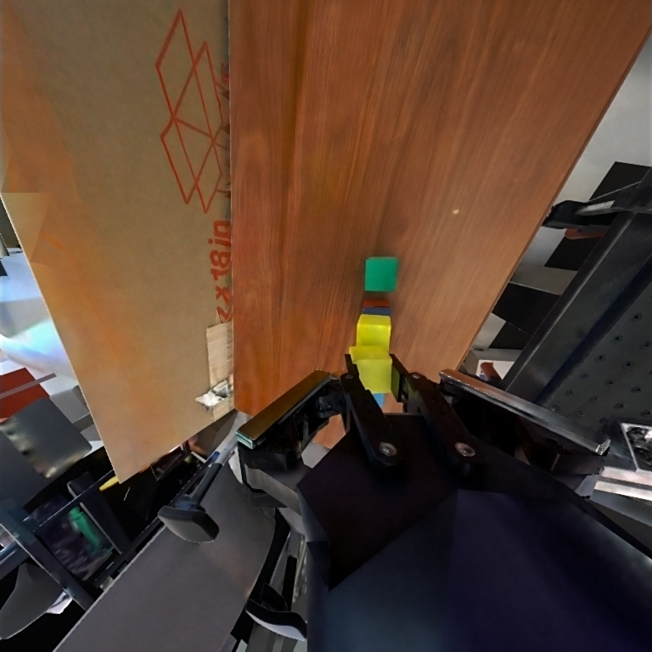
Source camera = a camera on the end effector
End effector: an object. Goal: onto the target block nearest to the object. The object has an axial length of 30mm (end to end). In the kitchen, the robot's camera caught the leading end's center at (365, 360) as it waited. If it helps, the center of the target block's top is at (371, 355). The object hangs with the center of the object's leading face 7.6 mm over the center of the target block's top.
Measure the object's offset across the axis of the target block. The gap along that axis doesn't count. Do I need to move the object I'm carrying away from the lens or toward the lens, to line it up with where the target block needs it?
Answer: I need to move it toward the lens.
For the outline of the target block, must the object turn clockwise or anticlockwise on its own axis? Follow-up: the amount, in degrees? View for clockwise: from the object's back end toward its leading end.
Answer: Clockwise, 4°
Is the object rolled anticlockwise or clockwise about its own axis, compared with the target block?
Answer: Anticlockwise
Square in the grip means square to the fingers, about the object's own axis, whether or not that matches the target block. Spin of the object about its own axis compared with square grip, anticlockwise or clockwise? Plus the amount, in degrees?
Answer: Anticlockwise, 3°
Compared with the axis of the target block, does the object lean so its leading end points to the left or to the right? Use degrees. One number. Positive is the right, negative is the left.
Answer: -15
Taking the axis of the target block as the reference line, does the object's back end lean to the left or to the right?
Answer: Right
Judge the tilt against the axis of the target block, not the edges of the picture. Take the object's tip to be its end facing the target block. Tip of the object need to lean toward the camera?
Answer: Yes
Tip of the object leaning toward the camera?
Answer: No
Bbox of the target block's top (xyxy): [354, 323, 391, 385]
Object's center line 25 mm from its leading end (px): (371, 373)
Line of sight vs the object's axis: 25°
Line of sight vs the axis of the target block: 29°
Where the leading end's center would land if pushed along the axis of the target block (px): (366, 356)
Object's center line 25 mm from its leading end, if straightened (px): (362, 377)
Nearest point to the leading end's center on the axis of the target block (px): (370, 359)
